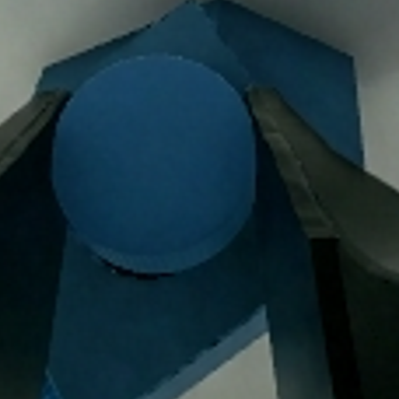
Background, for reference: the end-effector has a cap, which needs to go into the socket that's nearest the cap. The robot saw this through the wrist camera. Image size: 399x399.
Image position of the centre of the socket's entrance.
[152, 179]
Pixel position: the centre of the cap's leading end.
[160, 171]
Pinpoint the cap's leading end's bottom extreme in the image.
[155, 274]
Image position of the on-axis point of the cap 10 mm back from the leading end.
[153, 152]
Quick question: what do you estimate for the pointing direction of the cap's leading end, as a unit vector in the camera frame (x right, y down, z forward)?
[0.03, 0.49, 0.87]
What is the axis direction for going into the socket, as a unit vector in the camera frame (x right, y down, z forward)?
[0.21, 0.43, 0.88]
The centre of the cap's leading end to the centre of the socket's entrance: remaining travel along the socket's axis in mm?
22.1 mm
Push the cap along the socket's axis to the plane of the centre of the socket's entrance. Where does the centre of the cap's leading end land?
[193, 199]
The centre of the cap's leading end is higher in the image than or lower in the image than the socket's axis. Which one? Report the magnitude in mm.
4.2 mm lower
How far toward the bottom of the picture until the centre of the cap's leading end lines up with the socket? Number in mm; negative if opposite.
-4.2
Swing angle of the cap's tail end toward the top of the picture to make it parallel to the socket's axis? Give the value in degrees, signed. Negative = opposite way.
-3
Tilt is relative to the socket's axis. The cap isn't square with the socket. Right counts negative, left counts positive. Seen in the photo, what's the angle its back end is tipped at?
-11°
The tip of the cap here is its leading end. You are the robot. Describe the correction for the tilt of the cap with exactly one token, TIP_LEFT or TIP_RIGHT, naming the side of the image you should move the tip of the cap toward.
TIP_RIGHT
